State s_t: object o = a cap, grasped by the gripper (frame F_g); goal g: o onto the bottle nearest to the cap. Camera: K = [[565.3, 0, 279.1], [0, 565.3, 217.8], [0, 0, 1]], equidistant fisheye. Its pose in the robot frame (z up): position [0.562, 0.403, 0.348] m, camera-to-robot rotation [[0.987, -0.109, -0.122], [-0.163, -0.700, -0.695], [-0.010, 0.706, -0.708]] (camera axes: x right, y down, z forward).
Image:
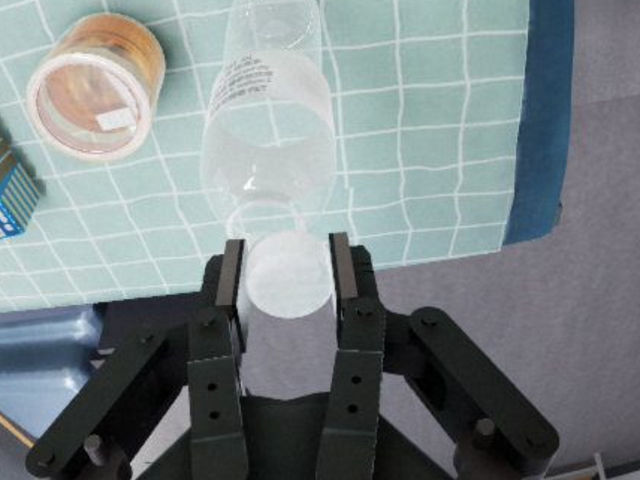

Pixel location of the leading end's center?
(288, 262)
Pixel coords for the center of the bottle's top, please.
(264, 256)
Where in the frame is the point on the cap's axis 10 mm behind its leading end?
(289, 280)
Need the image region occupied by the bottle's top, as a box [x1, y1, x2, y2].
[229, 231, 300, 278]
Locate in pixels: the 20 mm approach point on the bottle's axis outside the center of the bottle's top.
(263, 299)
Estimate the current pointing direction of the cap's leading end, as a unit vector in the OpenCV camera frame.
[0.00, -0.56, 0.83]
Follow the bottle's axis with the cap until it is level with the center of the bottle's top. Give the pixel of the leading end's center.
(288, 253)
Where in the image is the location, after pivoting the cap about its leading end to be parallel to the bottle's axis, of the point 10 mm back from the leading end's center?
(288, 284)
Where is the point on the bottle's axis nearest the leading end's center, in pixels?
(264, 265)
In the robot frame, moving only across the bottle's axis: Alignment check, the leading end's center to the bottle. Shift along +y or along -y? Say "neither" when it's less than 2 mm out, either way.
neither
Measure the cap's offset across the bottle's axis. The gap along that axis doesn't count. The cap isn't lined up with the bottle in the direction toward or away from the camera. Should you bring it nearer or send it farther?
Farther
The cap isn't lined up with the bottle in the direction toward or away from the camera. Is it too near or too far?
Too near
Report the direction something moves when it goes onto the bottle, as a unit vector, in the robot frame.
[0.00, 0.00, -1.00]
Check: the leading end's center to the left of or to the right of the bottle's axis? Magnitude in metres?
0.0088 m right
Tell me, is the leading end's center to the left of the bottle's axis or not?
No
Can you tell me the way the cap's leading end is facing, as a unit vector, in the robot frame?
[-0.04, -0.18, -0.98]
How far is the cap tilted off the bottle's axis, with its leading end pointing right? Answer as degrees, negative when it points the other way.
-0.2
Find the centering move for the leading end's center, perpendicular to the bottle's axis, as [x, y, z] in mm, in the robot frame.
[-9.1, -0.3, 0.0]
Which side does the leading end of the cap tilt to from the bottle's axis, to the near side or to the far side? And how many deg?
10.7° to the far side
